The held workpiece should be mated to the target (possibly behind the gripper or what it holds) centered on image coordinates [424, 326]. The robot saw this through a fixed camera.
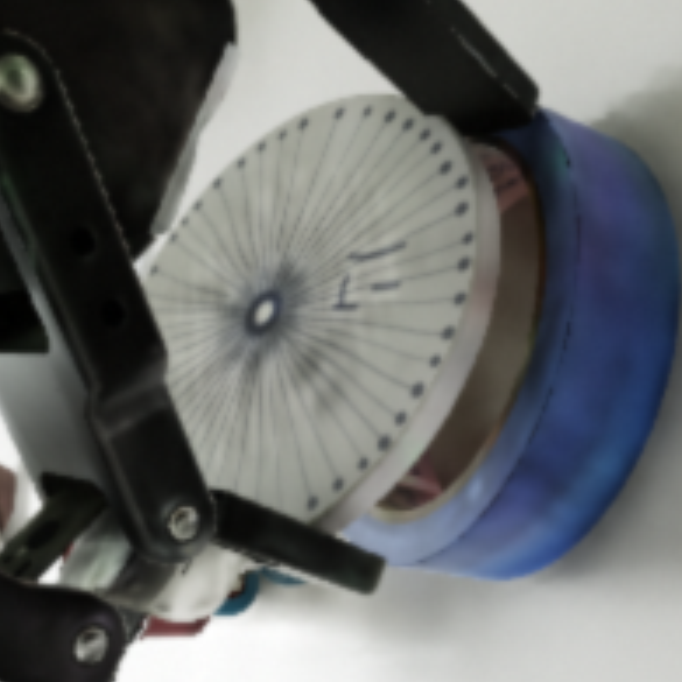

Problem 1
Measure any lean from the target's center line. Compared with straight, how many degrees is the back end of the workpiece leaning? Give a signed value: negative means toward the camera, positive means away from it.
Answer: -15°
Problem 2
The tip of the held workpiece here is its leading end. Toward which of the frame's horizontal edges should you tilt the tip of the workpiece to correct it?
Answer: Toward the top edge
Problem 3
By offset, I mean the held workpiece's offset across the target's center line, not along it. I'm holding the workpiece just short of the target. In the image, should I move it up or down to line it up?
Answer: up
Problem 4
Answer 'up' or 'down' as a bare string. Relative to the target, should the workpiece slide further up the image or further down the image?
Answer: up
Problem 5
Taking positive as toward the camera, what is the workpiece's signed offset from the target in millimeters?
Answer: -14.2 mm
